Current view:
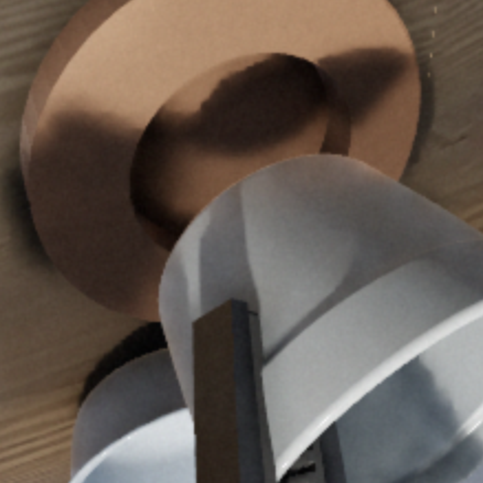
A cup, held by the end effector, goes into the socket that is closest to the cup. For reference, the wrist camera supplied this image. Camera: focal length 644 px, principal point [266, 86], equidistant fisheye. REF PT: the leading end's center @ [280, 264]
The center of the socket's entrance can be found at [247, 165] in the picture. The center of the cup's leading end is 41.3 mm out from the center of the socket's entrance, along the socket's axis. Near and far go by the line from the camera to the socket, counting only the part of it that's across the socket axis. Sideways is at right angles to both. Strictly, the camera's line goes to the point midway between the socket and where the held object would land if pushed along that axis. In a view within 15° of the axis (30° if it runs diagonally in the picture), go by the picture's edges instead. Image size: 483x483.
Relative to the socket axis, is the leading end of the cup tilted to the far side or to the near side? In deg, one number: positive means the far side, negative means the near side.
0
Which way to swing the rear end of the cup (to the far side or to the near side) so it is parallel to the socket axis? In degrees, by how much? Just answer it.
0 degrees
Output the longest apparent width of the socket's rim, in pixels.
242
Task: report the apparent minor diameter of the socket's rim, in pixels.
183
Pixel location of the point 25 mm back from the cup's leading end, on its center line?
[329, 325]
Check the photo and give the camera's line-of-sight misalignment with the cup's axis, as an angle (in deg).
50
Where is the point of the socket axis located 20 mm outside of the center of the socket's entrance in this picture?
[276, 201]
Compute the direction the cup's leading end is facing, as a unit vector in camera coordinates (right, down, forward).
[-0.46, -0.41, 0.79]
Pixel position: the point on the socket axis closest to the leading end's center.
[311, 244]
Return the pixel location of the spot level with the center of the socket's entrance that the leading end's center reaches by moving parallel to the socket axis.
[221, 182]
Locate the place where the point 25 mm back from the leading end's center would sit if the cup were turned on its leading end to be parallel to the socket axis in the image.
[327, 326]
